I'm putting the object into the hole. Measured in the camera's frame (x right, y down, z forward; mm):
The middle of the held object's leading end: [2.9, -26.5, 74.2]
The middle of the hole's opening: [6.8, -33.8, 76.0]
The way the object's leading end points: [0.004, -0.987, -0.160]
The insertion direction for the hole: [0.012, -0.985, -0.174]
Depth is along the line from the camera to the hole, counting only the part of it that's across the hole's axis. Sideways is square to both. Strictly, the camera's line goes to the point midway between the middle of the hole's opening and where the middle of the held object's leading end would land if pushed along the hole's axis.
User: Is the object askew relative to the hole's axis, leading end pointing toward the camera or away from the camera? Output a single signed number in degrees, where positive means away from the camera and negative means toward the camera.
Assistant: 0.8
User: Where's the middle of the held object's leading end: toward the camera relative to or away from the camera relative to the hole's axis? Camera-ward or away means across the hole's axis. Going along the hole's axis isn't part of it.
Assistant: toward
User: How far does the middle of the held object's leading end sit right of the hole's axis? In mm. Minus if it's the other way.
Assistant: -3.7
